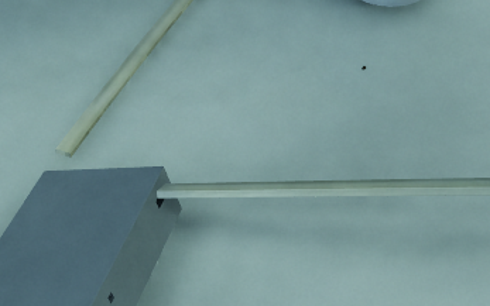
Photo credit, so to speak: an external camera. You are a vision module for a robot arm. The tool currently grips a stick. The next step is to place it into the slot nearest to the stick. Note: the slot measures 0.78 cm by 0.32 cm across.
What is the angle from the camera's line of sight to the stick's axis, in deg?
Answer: 61
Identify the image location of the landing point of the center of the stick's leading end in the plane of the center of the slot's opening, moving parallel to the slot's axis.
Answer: (156, 191)
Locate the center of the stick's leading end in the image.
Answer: (161, 190)
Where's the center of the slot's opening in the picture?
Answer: (162, 196)
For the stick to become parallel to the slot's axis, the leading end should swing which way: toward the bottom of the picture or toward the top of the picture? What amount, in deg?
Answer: 1° down
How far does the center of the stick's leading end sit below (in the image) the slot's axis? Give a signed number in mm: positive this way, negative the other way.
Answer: -1.7
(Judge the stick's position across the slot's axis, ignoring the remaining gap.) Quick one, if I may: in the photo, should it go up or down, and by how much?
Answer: Down, 1.7 mm
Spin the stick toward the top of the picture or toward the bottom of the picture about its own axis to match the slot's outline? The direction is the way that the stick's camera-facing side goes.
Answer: down
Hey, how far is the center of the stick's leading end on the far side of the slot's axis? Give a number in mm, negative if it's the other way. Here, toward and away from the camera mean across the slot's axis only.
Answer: -3.5
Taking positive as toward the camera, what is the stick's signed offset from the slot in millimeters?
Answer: +3.5 mm
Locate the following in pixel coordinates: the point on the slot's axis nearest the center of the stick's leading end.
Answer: (167, 196)
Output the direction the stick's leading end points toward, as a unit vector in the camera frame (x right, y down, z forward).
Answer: [-0.85, -0.01, 0.53]
